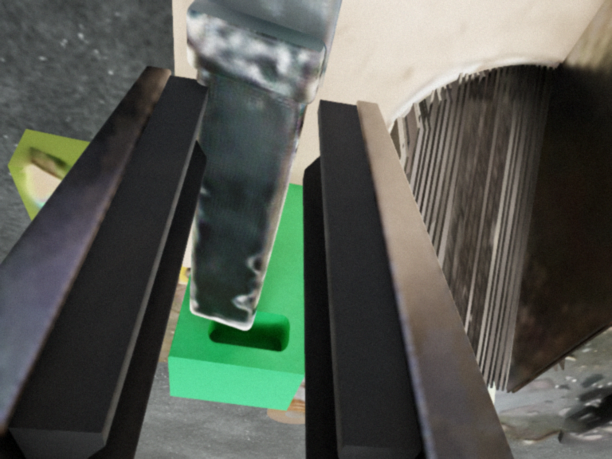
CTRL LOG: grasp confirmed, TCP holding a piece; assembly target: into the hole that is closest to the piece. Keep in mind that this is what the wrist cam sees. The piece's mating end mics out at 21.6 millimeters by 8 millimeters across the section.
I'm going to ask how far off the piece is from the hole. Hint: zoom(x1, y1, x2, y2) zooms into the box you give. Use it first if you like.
zoom(110, 209, 360, 459)
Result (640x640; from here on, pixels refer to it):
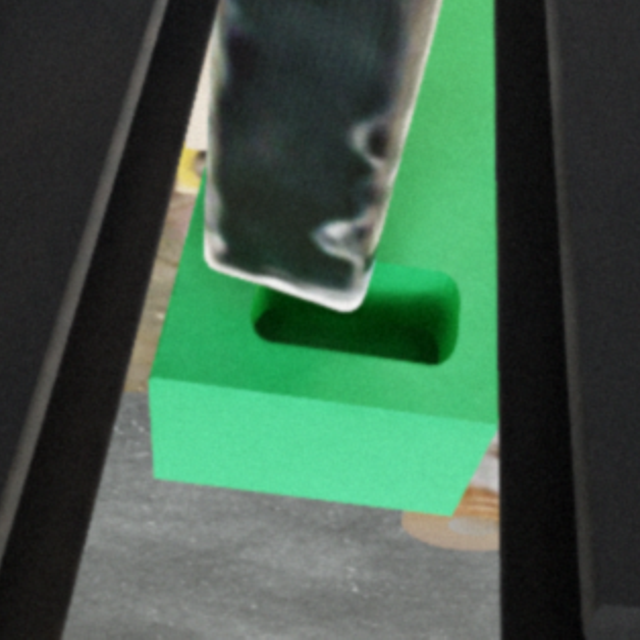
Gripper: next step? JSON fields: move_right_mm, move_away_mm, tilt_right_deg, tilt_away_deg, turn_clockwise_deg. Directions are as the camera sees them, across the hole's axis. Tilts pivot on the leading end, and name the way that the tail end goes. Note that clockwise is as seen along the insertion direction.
{"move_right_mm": 9.8, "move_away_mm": -1.8, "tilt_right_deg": 0, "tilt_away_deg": -1, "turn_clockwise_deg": -10}
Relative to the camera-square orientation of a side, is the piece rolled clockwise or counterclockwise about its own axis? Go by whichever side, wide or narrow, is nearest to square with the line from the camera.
clockwise
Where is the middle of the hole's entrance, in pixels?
[357, 305]
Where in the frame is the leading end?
[288, 272]
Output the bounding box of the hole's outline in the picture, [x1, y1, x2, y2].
[250, 248, 459, 364]
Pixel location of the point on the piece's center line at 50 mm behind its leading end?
[320, 22]
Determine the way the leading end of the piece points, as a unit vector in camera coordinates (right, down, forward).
[-0.20, 0.64, 0.75]
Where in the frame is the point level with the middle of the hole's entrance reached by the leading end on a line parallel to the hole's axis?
[286, 281]
